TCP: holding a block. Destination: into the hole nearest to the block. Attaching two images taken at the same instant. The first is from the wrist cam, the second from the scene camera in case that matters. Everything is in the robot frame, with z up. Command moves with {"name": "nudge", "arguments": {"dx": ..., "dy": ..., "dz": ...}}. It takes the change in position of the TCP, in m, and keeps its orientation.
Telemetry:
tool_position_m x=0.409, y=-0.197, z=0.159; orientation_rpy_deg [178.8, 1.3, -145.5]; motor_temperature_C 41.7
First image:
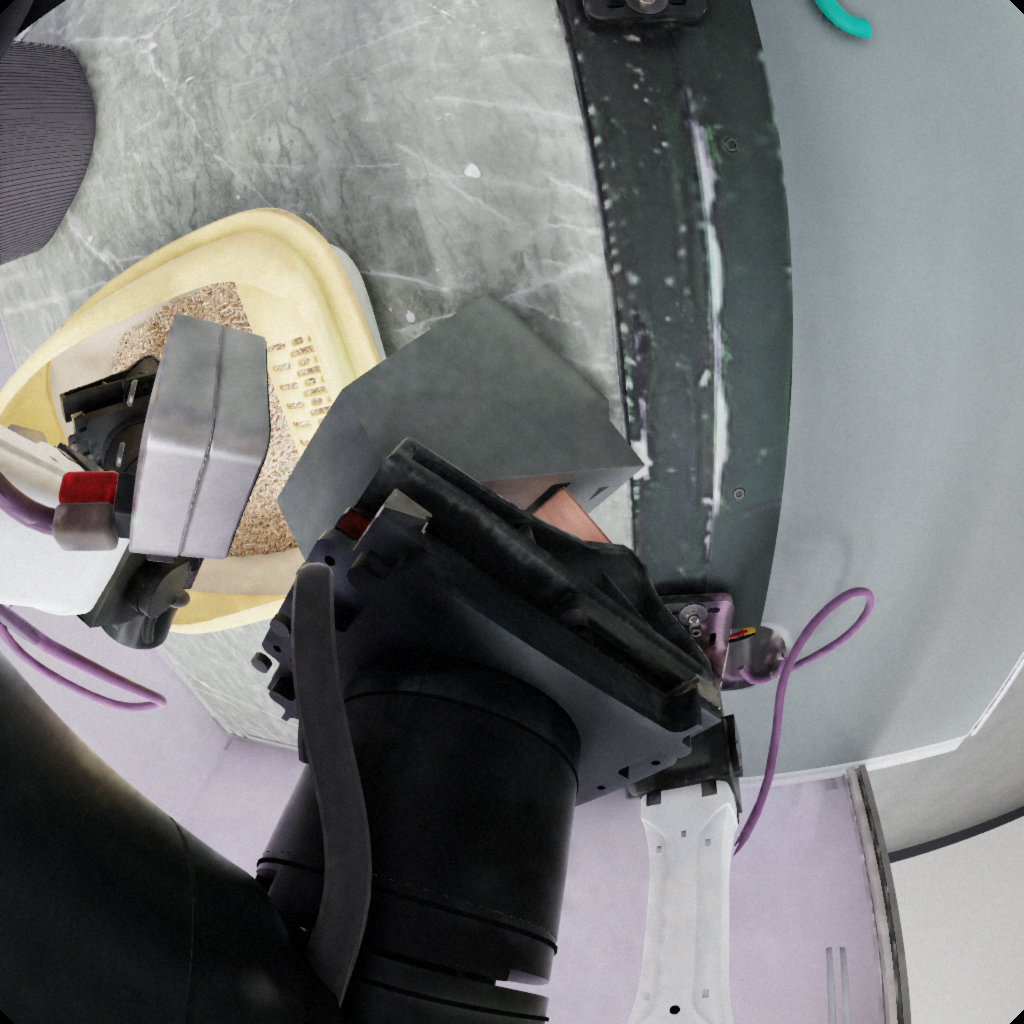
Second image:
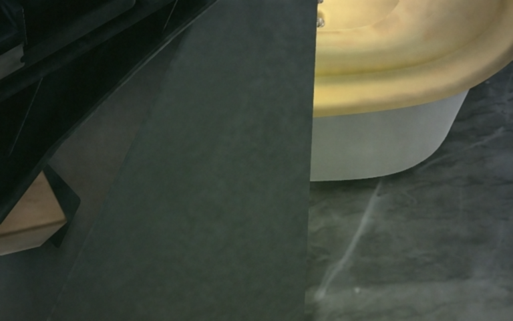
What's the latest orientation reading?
[178.8, 1.3, -145.5]
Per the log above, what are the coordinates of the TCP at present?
x=0.409, y=-0.197, z=0.159
